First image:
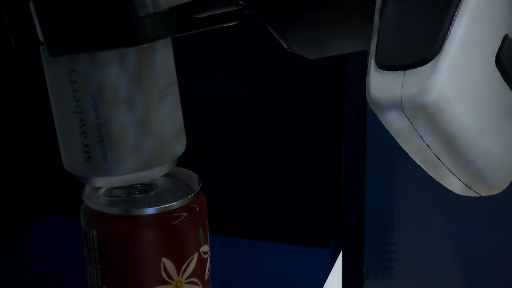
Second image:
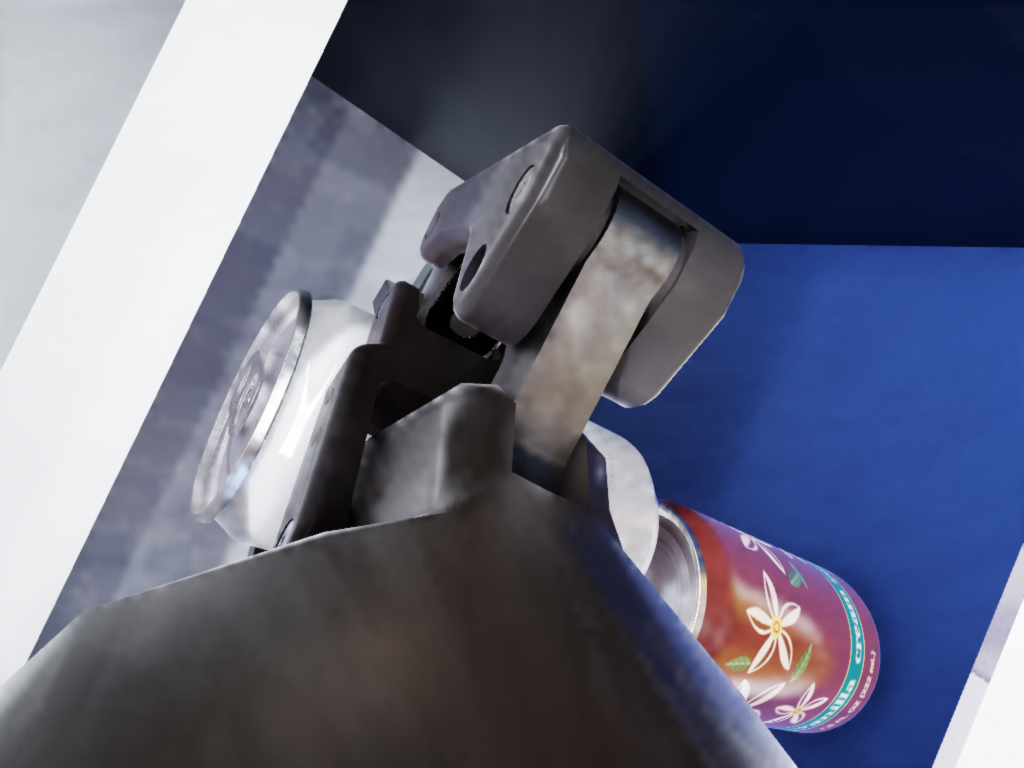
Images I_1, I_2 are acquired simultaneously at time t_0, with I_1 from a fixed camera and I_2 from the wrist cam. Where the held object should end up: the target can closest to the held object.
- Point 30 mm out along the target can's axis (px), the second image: [540, 565]
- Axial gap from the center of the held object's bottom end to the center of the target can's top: 0.3 cm
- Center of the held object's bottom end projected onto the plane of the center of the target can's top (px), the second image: [605, 537]
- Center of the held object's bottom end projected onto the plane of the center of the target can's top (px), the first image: [128, 174]
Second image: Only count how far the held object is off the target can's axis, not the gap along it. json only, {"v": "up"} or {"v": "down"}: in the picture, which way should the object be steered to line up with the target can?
{"v": "down"}
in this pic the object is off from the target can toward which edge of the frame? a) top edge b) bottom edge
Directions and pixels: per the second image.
a
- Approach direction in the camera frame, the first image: [0.03, 0.94, 0.34]
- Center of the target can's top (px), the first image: [142, 185]
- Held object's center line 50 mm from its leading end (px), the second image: [458, 480]
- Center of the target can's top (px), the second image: [618, 589]
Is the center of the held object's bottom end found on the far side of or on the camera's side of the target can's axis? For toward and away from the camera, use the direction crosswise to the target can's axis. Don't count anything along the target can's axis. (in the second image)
Far side
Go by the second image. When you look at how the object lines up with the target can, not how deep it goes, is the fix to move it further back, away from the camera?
No
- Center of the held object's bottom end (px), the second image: [600, 535]
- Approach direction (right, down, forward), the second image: [0.75, 0.37, 0.55]
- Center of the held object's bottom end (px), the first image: [128, 169]
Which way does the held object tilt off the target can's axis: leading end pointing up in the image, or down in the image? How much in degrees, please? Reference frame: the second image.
Down, 1°
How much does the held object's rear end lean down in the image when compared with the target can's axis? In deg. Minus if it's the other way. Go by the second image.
-1
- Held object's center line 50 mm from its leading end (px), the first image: [110, 65]
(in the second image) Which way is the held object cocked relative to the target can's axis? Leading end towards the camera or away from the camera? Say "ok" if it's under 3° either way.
Towards
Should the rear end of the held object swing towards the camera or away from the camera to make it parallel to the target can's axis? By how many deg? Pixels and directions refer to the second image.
Towards, 5°
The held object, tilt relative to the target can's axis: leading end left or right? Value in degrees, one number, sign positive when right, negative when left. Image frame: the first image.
+5
